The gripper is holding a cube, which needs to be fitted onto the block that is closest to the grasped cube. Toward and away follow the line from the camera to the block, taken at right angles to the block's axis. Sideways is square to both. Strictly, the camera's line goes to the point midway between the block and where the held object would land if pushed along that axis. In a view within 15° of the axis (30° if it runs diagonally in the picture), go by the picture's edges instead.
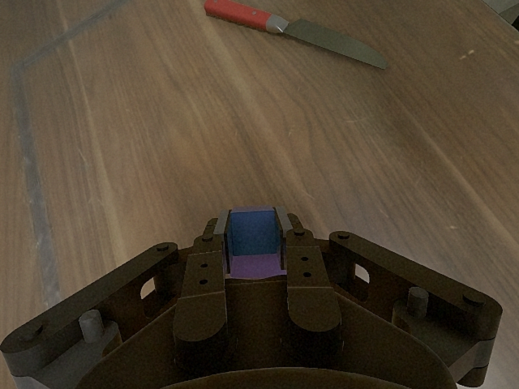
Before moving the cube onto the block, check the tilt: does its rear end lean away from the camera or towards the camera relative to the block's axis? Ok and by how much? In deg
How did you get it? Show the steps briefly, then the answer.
Leading end at (253, 224)
20 mm back along its center line: (253, 231)
If it were straight, that would be at (244, 219)
The difference has a component of 12.3 px towards the camera
At about 1.64 px/mm, that's 12.3 / 1.64 = 7.5 mm
Its rear end leans asin(7.5 / 20) = 22° that way, so its leading end points away from the camera
Final answer: 22 degrees towards

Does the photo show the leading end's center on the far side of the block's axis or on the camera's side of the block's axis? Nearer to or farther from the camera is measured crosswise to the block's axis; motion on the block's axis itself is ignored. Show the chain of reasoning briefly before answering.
Leading end at (253, 224), block at (257, 246)
Gap along the axis ≈ 9.8 mm
Pushed straight on, it lands at (256, 226)
Its miss has a component of 8.5 px away from the camera
Scale that way ≈ 1.41 px/mm
Offset = 8.5 / 1.41 = 6.0 mm
Final answer: far side

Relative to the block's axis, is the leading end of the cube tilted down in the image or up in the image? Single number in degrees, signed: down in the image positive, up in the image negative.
-12

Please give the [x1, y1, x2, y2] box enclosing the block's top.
[228, 215, 288, 277]

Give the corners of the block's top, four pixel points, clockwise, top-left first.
(230, 218), (286, 215), (288, 277), (228, 277)

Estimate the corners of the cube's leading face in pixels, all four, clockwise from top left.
(232, 206), (271, 204), (273, 241), (235, 244)

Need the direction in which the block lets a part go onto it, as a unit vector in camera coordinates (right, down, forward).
[0.24, 0.26, 0.94]

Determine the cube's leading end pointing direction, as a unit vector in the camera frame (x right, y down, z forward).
[-0.04, -0.09, 1.00]

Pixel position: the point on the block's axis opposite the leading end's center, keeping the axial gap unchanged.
(253, 245)

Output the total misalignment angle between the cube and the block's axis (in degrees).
26
